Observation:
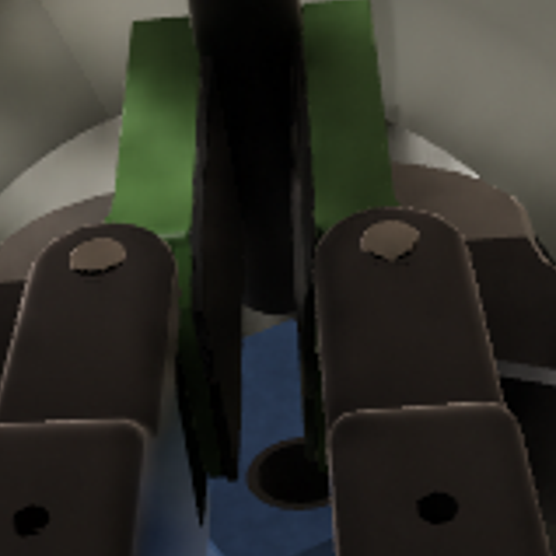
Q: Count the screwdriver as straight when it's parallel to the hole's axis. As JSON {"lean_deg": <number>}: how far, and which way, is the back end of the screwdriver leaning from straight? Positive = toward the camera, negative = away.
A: {"lean_deg": 15}
